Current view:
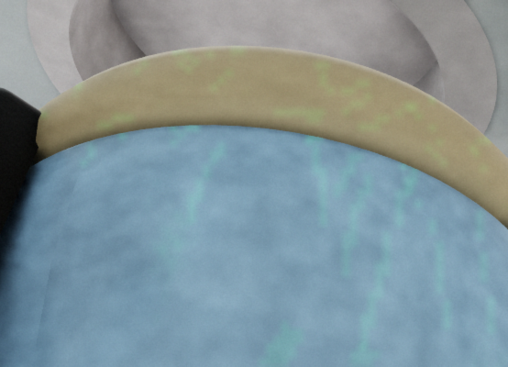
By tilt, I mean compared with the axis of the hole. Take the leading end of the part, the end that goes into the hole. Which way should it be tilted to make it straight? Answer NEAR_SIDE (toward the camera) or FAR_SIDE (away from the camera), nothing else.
NEAR_SIDE
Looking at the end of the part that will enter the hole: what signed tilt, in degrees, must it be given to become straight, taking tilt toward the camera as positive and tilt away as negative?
16°
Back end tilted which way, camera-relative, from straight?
Toward the camera.
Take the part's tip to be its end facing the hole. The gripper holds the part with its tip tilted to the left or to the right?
The tip is tilted to the left.
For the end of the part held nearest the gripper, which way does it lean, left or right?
right
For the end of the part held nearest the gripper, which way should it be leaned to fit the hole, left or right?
left
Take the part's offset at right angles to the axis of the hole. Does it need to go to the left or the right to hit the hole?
left
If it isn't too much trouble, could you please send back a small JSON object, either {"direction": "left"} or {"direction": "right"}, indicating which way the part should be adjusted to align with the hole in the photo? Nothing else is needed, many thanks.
{"direction": "left"}
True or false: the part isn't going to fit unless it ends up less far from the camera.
False
